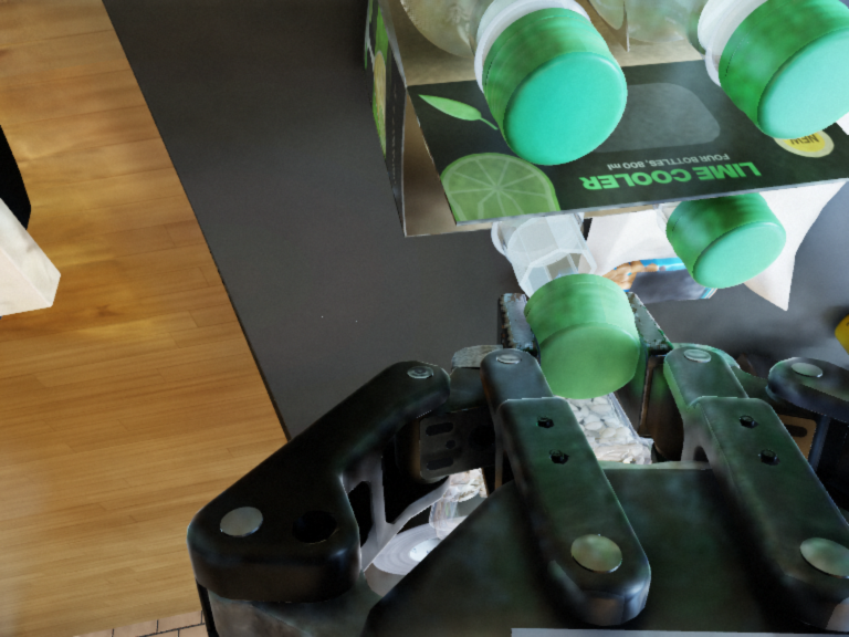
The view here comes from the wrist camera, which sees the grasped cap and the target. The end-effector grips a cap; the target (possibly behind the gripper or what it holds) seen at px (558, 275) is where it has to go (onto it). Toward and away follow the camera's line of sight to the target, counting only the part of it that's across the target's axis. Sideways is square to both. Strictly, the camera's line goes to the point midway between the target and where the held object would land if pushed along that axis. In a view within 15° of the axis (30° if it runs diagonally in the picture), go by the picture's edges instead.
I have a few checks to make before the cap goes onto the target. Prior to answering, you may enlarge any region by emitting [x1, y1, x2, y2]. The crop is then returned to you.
[430, 220, 640, 430]
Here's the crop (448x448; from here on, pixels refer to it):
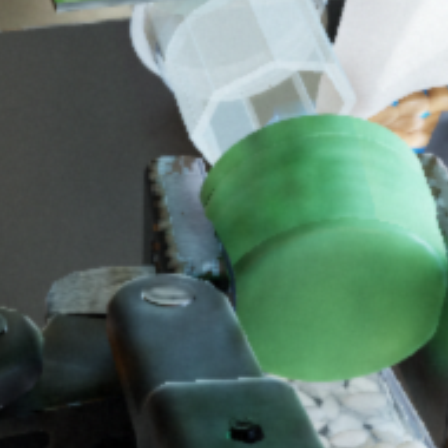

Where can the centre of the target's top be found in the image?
[273, 118]

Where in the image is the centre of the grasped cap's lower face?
[309, 202]

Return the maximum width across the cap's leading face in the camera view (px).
229 px

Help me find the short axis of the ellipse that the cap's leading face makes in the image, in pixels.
165 px

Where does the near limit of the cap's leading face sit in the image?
[279, 119]

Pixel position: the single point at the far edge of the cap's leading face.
[337, 276]

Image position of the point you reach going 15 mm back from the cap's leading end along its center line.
[330, 293]

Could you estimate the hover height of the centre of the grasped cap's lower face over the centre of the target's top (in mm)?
13.9 mm

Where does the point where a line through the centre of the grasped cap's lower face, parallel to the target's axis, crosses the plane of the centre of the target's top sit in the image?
[274, 115]

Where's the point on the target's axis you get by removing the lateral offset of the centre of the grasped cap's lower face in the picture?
[309, 204]

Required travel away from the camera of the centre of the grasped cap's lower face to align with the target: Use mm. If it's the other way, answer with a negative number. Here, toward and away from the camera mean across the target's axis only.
0.5

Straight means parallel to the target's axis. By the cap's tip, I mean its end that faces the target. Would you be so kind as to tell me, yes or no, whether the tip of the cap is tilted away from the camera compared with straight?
Yes

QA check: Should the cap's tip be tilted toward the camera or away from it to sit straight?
The tip should be tilted 13.1° toward the camera.

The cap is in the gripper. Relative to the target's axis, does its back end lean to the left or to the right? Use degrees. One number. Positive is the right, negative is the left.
-6.6

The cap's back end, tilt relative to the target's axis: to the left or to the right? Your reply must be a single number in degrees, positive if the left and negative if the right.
6.6
